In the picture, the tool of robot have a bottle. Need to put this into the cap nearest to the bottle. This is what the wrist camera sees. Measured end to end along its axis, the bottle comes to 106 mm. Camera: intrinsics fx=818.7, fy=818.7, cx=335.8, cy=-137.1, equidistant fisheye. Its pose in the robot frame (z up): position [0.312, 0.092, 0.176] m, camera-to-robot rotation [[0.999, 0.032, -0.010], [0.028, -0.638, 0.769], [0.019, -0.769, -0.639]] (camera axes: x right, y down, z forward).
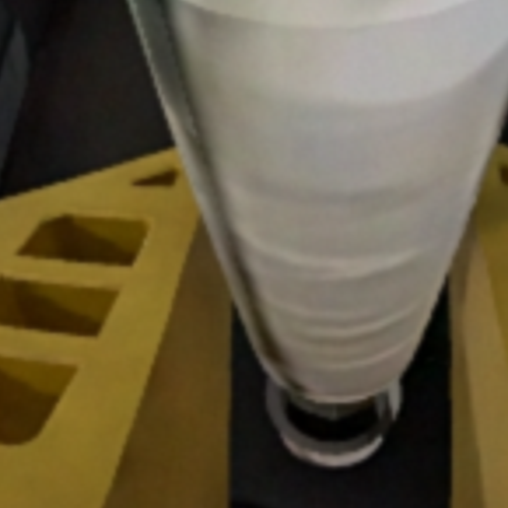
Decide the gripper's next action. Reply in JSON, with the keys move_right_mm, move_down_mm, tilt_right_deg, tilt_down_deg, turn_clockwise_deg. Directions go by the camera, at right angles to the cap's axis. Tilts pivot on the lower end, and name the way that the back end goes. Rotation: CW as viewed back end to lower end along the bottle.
{"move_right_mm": 0.1, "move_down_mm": 1.8, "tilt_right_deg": 0, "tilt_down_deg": 3, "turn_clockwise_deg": 0}

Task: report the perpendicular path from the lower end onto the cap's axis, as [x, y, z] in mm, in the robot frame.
[0.2, -1.8, 0.0]

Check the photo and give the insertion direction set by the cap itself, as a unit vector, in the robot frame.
[0.00, 0.00, -1.00]

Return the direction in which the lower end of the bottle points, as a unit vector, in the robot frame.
[0.01, -0.05, -1.00]

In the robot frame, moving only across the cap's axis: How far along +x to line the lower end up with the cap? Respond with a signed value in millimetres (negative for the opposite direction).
0

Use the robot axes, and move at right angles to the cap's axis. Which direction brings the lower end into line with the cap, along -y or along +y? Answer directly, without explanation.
-y
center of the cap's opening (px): (332, 393)
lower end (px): (333, 372)
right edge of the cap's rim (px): (387, 393)
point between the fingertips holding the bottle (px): (341, 168)
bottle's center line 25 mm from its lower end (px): (334, 322)
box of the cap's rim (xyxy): [279, 345, 386, 442]
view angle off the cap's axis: 13°
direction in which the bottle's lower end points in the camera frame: [-0.01, 0.80, 0.60]
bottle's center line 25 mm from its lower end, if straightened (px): (335, 330)
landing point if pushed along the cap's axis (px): (332, 384)
